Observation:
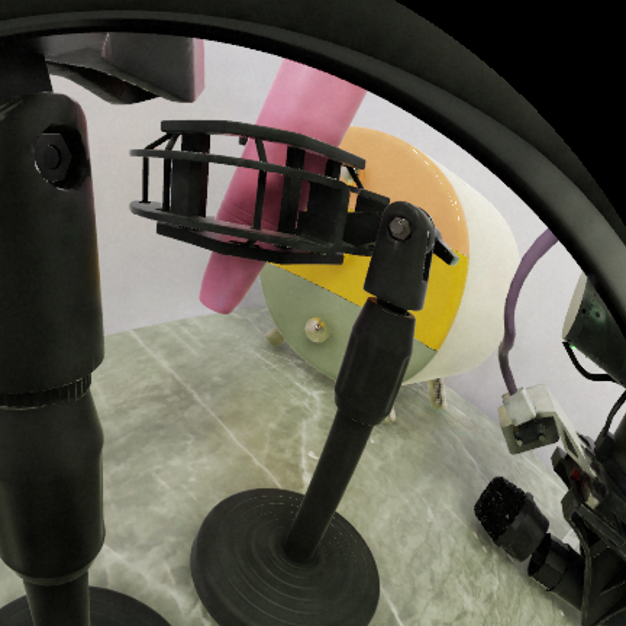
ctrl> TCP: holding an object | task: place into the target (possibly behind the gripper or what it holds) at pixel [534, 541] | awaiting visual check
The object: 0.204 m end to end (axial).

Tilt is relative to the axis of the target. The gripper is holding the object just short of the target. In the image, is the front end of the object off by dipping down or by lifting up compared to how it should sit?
down

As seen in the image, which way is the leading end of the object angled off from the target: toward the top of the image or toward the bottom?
bottom

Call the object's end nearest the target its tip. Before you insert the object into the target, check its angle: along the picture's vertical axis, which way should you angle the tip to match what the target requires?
Up

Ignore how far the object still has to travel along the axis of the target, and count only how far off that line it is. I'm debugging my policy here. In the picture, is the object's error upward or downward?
Downward

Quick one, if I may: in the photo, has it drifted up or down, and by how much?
Down, 4 mm

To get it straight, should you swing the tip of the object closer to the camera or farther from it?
farther

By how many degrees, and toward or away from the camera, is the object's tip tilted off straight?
8 degrees, toward the camera.
